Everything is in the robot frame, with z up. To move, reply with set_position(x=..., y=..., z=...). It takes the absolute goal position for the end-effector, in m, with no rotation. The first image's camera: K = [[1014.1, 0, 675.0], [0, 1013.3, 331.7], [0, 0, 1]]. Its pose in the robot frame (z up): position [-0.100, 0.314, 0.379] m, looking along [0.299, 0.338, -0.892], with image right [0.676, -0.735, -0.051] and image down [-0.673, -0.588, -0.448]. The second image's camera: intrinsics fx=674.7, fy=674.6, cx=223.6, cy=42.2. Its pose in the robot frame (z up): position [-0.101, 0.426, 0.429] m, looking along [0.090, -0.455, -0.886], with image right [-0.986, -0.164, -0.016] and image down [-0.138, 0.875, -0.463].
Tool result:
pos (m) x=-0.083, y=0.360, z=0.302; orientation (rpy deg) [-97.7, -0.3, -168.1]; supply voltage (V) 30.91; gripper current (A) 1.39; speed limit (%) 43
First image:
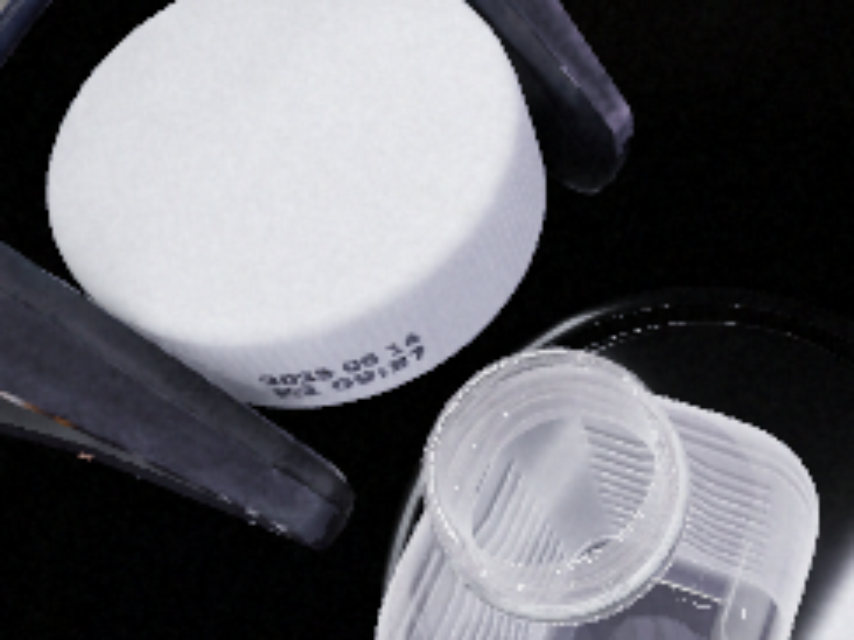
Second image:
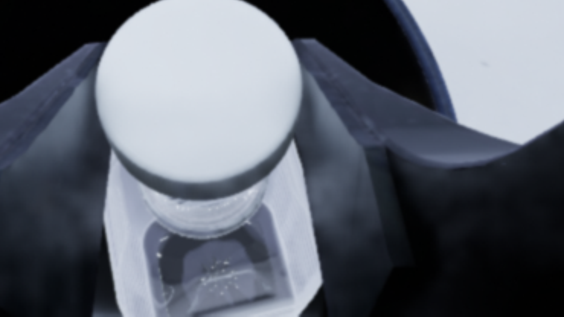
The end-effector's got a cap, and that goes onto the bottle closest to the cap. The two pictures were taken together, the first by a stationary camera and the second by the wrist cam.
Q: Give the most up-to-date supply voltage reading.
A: 30.91 V
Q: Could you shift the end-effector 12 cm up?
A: set_position(x=-0.083, y=0.360, z=0.422)
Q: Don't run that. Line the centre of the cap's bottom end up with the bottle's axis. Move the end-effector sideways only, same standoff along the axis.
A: set_position(x=-0.078, y=0.351, z=0.302)
